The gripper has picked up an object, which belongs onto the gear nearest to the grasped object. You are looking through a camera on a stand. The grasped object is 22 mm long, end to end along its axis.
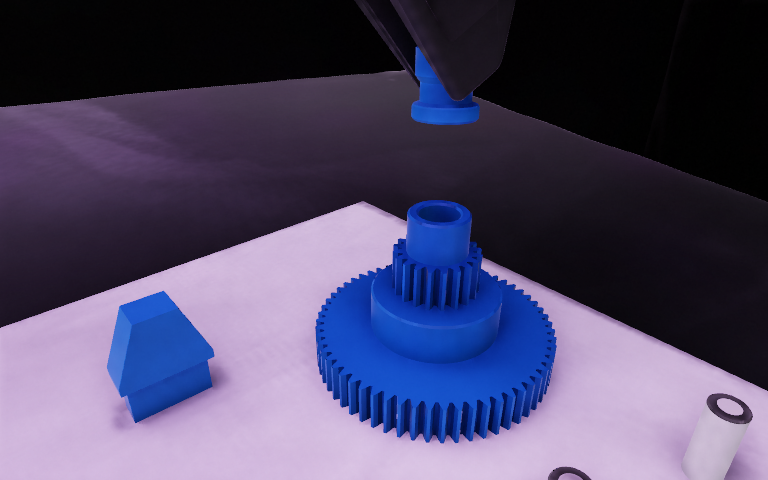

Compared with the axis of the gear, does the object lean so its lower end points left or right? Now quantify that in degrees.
right, 0.8 degrees

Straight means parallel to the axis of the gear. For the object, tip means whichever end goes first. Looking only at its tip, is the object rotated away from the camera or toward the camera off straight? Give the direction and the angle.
Toward the camera, 5.5°

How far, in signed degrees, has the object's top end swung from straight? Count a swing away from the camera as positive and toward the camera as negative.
+5.5°
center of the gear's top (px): [439, 212]
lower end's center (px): [444, 119]
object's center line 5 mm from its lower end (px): [445, 95]
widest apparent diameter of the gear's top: 65 px
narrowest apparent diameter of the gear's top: 27 px
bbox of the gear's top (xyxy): [407, 199, 472, 226]
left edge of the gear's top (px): [407, 210]
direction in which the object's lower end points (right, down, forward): [-0.01, 0.92, 0.38]
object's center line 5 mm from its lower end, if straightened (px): [446, 95]
